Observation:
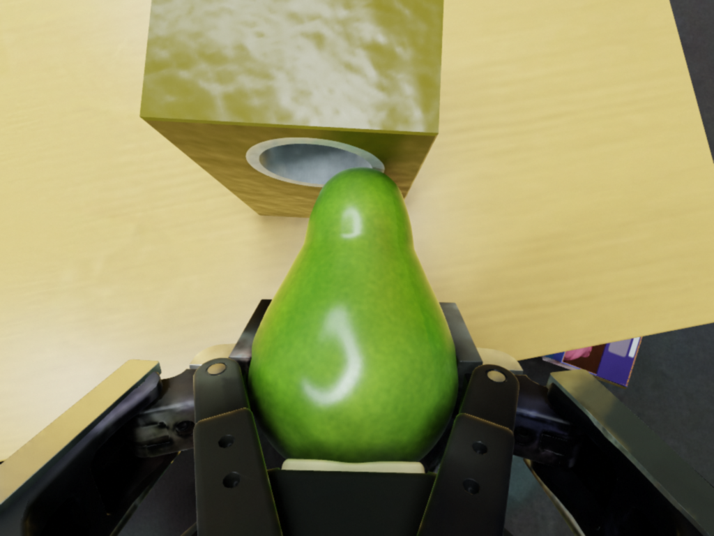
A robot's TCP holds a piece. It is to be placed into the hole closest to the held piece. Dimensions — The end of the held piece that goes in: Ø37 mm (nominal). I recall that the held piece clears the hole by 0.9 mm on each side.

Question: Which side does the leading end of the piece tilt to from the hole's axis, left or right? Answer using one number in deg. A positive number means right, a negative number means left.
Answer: -1

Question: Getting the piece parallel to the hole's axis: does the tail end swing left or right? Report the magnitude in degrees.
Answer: Left, 1°

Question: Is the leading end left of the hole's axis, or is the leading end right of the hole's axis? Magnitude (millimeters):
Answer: Right, 16 mm

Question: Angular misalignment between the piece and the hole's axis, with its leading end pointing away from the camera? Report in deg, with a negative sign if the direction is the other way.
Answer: +1

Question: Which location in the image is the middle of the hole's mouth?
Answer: (316, 167)

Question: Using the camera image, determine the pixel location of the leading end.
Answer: (362, 171)

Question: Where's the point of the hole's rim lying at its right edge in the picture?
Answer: (371, 171)

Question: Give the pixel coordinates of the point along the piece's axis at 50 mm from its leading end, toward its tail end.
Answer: (355, 315)

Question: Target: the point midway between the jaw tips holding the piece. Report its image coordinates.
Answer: (357, 318)

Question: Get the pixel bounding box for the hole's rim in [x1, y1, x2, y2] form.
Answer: [259, 143, 372, 184]

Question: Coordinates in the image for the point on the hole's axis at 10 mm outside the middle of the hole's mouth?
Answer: (314, 195)

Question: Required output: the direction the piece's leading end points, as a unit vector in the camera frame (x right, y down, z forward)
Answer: [0.04, -0.99, 0.09]

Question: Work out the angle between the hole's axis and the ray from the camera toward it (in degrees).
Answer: 71°

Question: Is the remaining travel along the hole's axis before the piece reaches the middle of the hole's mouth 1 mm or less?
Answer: Yes

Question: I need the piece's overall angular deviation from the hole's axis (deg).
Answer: 1°
